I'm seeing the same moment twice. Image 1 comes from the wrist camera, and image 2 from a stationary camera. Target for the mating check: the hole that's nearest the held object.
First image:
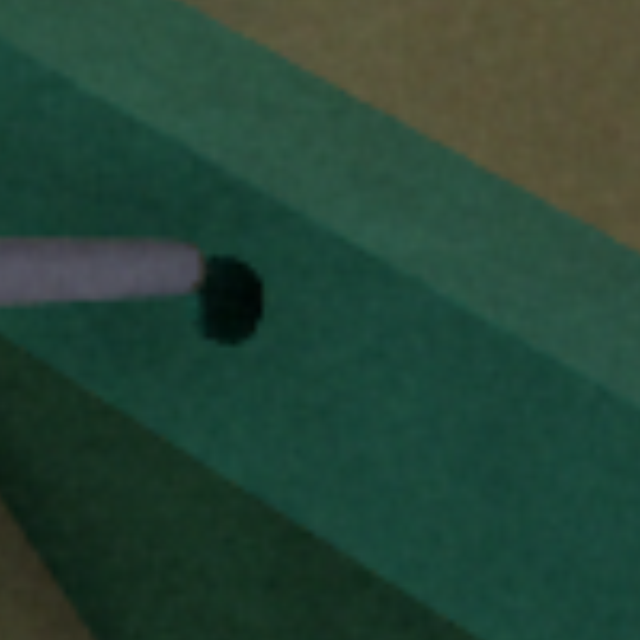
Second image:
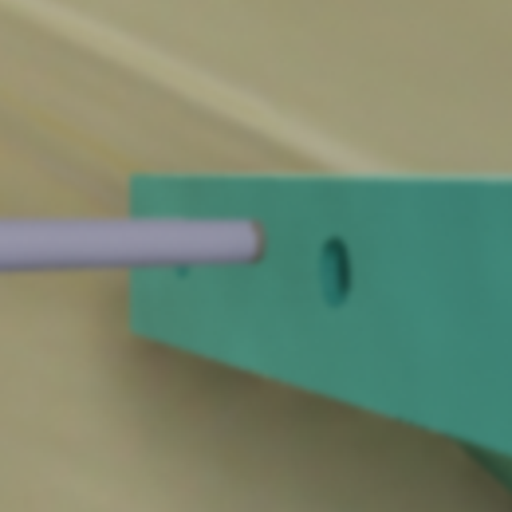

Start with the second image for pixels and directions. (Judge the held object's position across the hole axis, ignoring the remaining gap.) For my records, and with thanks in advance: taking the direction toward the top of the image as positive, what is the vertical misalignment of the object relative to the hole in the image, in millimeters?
+3.0 mm
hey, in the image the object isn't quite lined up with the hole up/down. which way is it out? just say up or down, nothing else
up
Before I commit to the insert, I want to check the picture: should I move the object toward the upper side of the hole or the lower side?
Move it toward the lower side in the picture.
